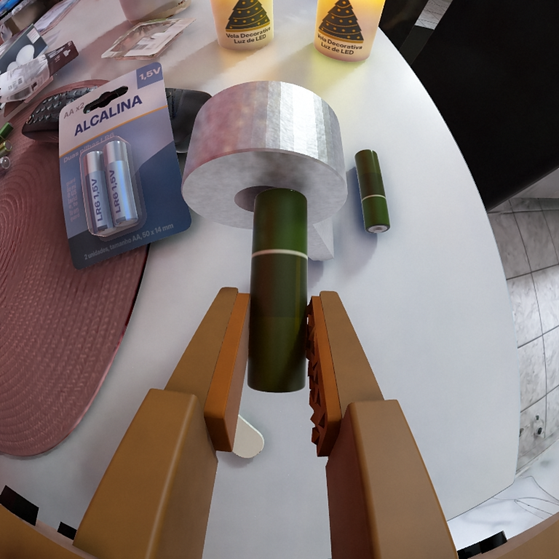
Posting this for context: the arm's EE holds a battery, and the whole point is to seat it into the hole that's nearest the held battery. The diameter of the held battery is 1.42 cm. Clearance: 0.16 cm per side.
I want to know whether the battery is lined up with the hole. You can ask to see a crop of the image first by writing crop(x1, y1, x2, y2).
crop(140, 100, 470, 430)
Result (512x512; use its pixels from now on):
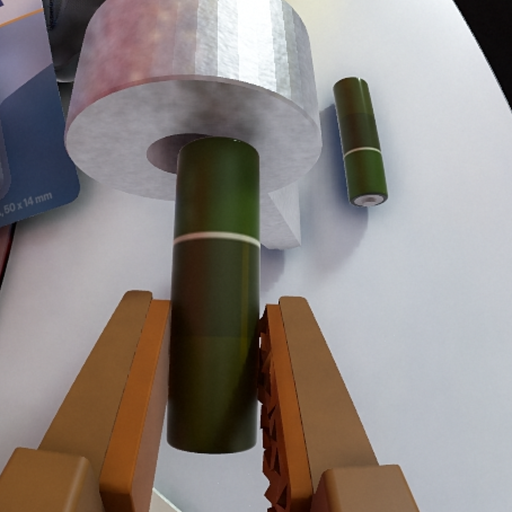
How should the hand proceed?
Move the battery 4.8 mm left and 5.4 mm away from the camera. Then guide it straight in.
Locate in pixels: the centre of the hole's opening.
[192, 156]
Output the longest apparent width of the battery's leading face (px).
75 px
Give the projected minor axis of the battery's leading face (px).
35 px
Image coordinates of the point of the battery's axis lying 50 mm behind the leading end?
[211, 445]
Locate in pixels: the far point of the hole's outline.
[193, 176]
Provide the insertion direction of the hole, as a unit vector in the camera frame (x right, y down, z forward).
[0.01, -0.98, 0.20]
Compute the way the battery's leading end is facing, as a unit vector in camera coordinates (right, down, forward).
[0.02, -0.98, 0.18]
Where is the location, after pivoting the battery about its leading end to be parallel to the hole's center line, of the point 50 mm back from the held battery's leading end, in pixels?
[216, 446]
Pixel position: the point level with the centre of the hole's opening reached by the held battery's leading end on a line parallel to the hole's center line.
[219, 143]
